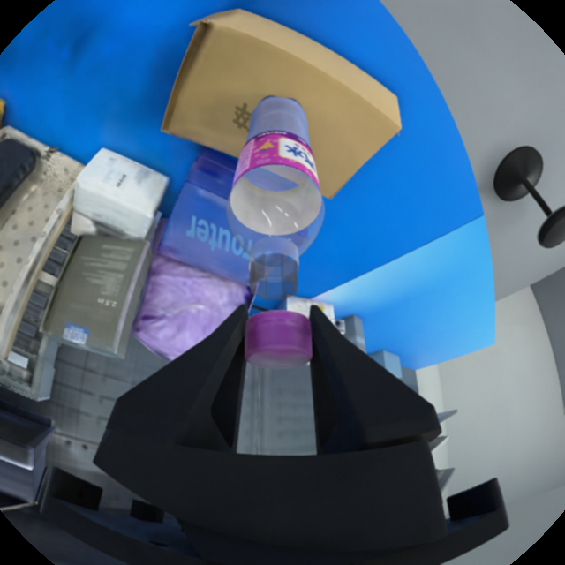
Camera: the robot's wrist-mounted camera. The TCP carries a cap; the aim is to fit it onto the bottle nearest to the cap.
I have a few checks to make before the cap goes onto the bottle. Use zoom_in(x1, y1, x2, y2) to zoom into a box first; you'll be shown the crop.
zoom_in(200, 250, 360, 410)
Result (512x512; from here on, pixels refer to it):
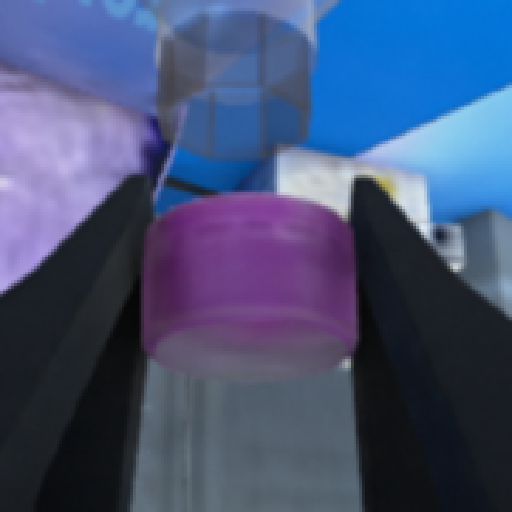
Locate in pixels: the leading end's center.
[249, 243]
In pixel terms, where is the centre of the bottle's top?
[234, 124]
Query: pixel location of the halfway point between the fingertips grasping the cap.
[251, 207]
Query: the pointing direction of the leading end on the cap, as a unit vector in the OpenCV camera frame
[-0.02, -0.81, 0.59]
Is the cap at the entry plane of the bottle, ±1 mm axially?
No
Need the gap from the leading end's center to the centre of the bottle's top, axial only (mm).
19
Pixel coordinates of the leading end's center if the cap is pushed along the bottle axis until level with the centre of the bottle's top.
[249, 129]
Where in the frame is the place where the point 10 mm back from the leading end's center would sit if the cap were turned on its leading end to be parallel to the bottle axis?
[248, 309]
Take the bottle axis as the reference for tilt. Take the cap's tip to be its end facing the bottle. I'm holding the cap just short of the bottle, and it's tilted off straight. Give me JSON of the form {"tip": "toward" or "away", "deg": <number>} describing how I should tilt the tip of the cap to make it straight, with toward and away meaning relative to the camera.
{"tip": "toward", "deg": 4}
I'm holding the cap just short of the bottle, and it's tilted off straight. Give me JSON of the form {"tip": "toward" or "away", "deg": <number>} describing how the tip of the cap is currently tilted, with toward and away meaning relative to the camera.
{"tip": "away", "deg": 4}
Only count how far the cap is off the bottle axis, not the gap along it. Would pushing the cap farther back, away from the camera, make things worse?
Yes
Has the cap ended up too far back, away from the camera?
Yes
